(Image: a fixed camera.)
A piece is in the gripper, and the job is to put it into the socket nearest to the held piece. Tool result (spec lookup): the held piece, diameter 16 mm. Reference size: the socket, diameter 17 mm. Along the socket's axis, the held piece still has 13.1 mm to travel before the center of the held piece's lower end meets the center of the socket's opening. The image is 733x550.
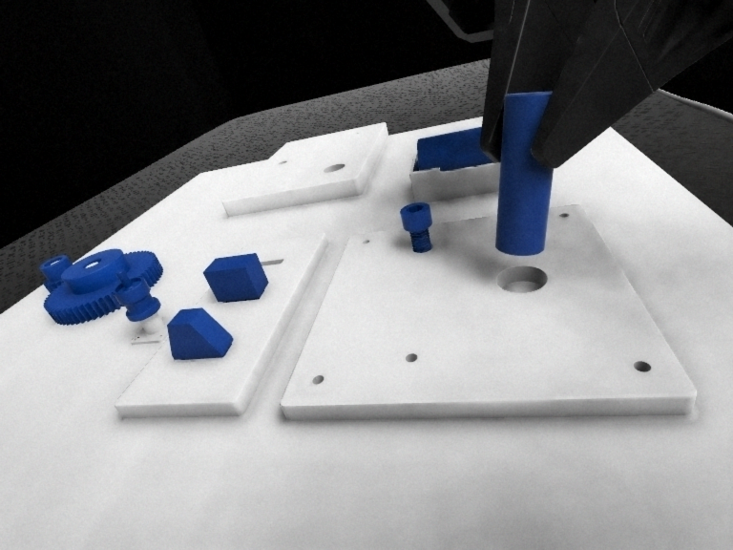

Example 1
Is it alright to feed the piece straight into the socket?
Not yet. Tilt the piece's rear end 7° left and 10° towards the camera, pivoting on its bottom. Move the piece 1 mm away from the camera. Then push it straight in.

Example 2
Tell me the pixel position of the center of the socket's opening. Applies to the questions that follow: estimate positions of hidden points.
(521, 278)

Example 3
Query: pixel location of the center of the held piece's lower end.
(519, 248)

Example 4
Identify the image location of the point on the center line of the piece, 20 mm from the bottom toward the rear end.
(524, 190)

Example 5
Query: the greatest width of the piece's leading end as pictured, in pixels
49

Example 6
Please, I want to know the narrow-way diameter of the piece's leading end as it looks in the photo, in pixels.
16

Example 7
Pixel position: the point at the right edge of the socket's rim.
(547, 277)

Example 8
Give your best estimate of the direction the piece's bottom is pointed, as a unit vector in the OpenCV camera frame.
[0.06, 0.91, 0.40]

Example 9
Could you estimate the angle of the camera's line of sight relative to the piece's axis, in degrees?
70

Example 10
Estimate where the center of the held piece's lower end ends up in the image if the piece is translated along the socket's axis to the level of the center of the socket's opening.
(521, 279)
